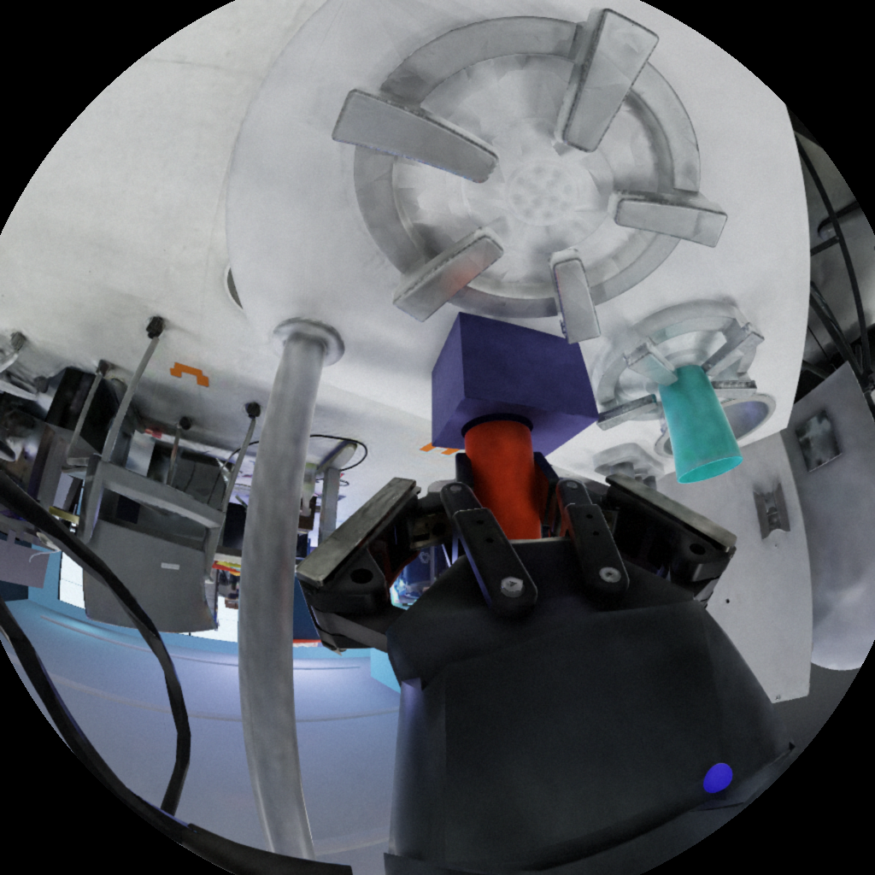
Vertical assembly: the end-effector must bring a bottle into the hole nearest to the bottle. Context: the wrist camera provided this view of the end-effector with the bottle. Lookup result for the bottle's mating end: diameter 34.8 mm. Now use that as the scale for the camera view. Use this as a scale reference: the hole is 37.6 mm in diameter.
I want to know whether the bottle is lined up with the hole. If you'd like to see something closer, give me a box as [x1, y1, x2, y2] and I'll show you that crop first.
[400, 400, 600, 600]
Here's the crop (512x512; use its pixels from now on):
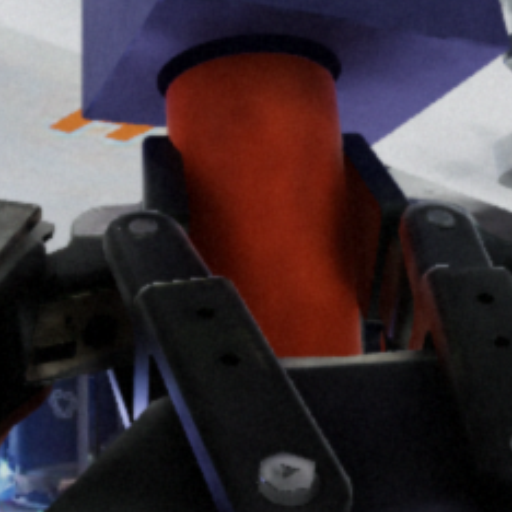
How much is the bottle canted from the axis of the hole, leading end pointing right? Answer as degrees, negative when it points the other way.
0
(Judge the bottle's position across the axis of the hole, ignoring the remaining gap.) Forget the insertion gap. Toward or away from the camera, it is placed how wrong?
Too far away from the camera
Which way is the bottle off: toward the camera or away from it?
Away from the camera, 2.7 mm.
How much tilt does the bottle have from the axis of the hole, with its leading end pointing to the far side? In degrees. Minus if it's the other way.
0
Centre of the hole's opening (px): [249, 78]
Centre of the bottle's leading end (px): [250, 88]
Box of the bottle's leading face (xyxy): [165, 49, 334, 121]
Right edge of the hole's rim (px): [341, 70]
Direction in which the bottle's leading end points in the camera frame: [0.00, -0.91, 0.41]
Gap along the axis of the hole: 0.9 mm
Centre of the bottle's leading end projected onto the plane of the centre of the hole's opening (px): [249, 84]
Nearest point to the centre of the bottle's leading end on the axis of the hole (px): [249, 82]
